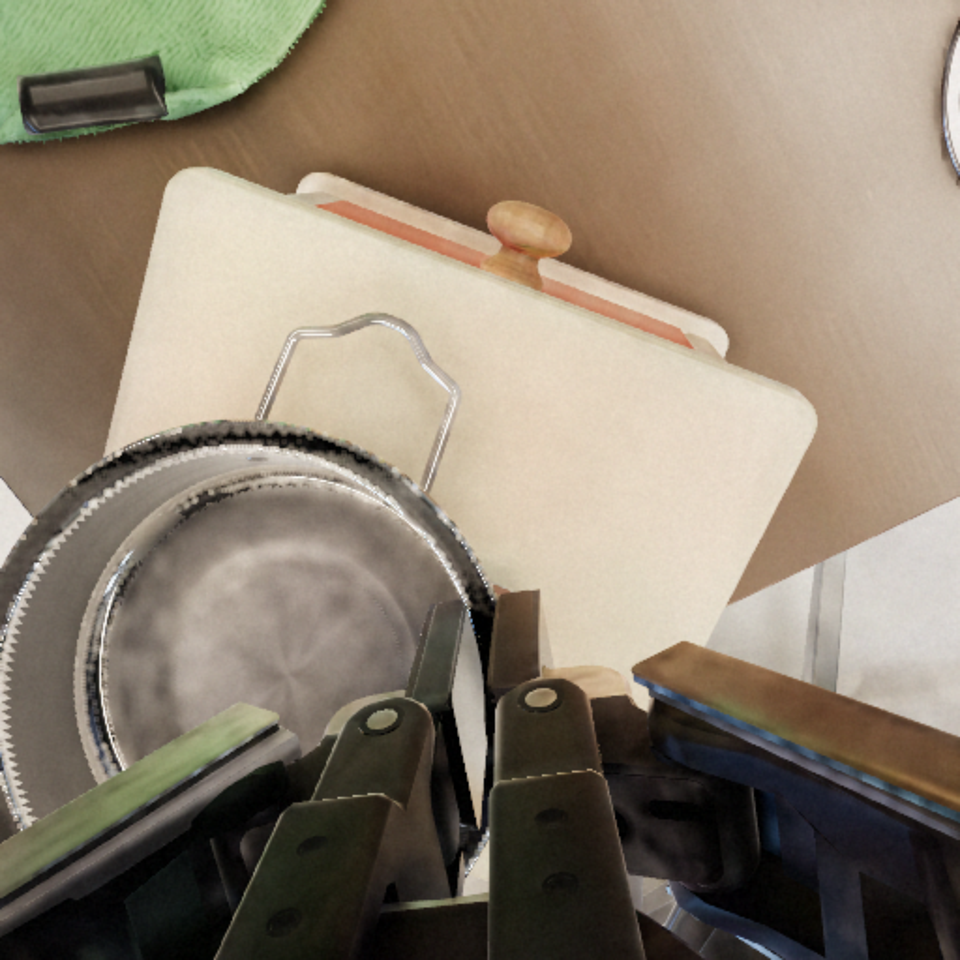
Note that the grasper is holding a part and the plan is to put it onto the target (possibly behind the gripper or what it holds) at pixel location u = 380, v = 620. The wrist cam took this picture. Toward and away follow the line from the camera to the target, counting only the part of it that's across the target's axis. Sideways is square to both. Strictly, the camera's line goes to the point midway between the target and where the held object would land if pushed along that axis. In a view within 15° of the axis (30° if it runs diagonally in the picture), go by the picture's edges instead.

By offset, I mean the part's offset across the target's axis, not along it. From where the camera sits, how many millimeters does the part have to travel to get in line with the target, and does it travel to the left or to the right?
13.3 mm, to the right

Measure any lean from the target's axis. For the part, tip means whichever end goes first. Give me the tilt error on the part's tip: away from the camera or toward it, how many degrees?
Away from the camera, 20°

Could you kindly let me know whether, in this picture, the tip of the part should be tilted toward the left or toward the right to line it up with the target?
The tip should be tilted toward the left.

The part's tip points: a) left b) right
b

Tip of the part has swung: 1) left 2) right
2
